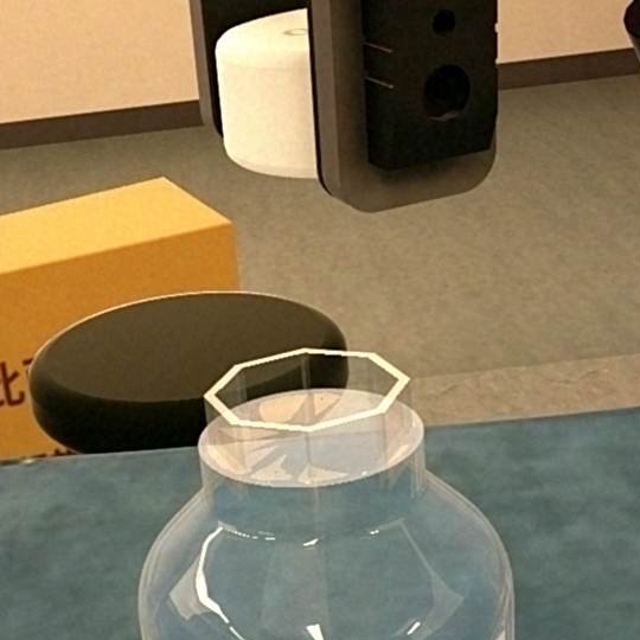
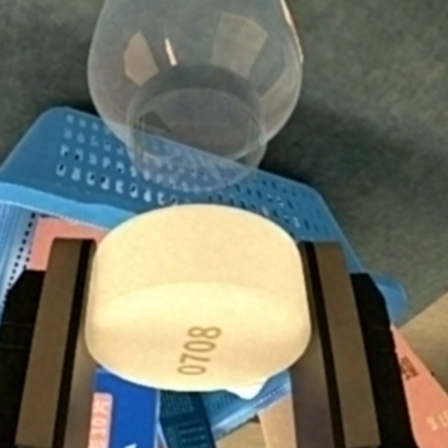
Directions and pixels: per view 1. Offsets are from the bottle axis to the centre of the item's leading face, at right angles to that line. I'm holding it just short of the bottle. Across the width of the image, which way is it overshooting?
To the right.
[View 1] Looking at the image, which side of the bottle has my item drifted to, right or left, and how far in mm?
Right, 9.3 mm
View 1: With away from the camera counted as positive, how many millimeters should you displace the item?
-4.8 mm
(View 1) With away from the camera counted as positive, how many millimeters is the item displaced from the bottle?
4.8 mm
